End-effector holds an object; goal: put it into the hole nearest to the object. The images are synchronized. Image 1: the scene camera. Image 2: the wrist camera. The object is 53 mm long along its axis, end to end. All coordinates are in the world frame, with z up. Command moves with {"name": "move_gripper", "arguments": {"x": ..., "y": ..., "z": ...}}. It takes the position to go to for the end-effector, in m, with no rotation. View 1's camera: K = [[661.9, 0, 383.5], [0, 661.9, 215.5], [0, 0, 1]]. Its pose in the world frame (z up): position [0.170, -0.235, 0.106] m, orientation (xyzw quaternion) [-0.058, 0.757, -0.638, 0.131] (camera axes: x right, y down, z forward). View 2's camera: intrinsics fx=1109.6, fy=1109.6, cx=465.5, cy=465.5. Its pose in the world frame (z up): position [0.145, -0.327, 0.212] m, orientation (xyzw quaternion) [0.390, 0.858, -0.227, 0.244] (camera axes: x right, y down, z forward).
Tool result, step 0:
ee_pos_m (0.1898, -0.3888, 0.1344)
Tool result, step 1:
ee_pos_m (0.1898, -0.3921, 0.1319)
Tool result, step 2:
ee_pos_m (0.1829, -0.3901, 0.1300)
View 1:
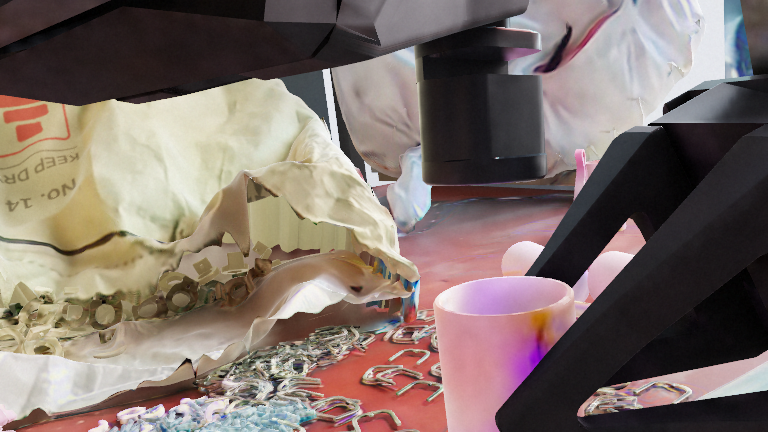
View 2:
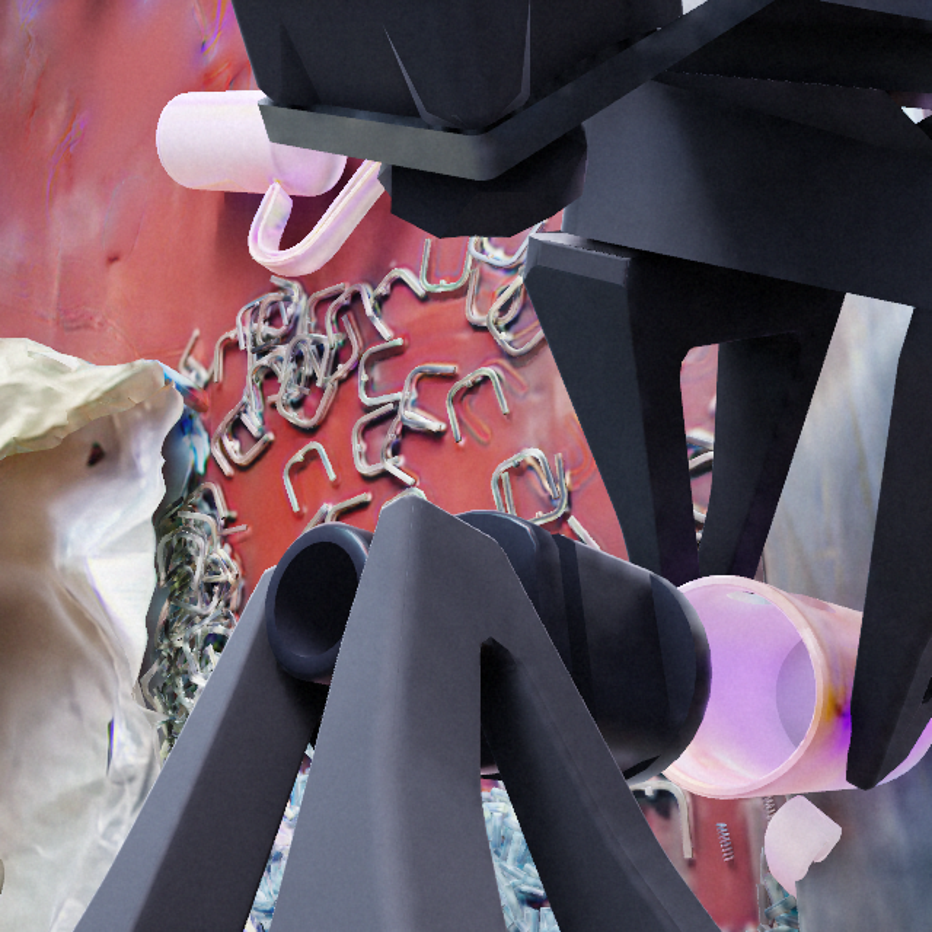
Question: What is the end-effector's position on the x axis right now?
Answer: 0.1829 m

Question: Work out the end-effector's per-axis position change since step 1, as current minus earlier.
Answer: (-0.0069, 0.0020, -0.0019)

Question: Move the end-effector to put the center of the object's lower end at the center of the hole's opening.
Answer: {"name": "move_gripper", "arguments": {"x": 0.1814, "y": -0.3885, "z": 0.1043}}
